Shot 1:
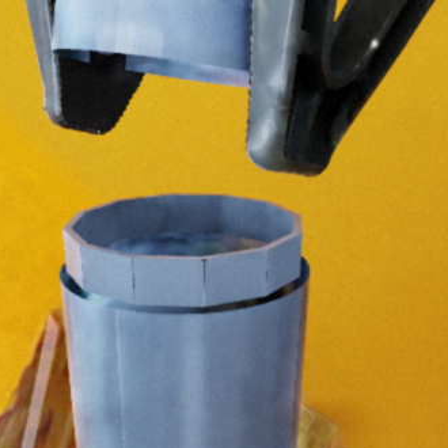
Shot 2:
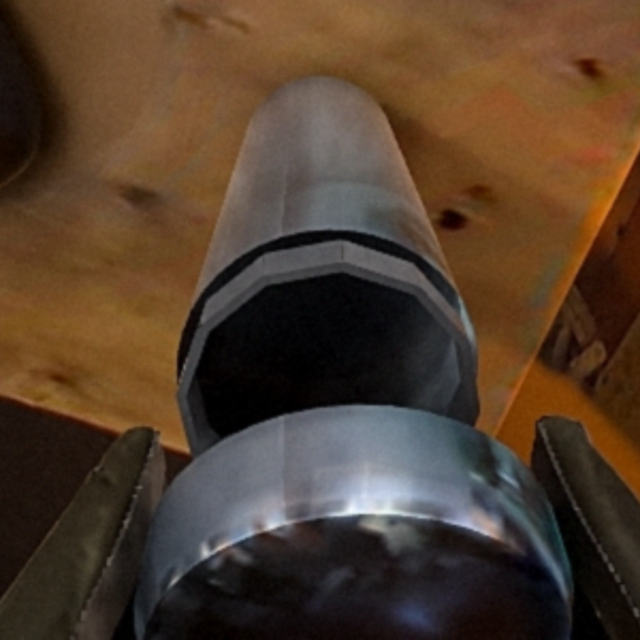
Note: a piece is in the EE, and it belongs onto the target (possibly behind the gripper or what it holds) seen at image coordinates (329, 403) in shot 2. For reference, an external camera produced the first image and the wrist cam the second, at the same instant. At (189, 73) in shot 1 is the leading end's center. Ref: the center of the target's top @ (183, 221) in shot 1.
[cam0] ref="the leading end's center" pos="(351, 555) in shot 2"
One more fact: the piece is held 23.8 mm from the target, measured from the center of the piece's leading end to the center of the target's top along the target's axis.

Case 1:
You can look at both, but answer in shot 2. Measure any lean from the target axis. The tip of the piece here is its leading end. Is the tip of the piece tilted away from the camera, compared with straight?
No
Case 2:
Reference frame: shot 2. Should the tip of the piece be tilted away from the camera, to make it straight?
Yes
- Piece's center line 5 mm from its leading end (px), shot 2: (354, 599)
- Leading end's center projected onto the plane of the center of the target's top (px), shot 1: (190, 215)
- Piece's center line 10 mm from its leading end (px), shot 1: (198, 6)
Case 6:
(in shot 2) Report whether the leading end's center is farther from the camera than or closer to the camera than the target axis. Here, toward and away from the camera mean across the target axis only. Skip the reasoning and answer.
Farther
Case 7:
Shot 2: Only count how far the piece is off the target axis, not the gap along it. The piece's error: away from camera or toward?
Away from the camera.
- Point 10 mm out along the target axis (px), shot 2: (331, 449)
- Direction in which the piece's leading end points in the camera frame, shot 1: [-0.14, 0.93, 0.34]
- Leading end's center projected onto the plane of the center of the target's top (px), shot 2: (343, 424)
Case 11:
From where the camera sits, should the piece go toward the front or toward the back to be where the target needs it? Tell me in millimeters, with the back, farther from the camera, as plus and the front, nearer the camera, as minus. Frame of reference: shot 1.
-3.7 mm
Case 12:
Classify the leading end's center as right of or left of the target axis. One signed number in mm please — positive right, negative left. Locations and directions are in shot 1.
1.2
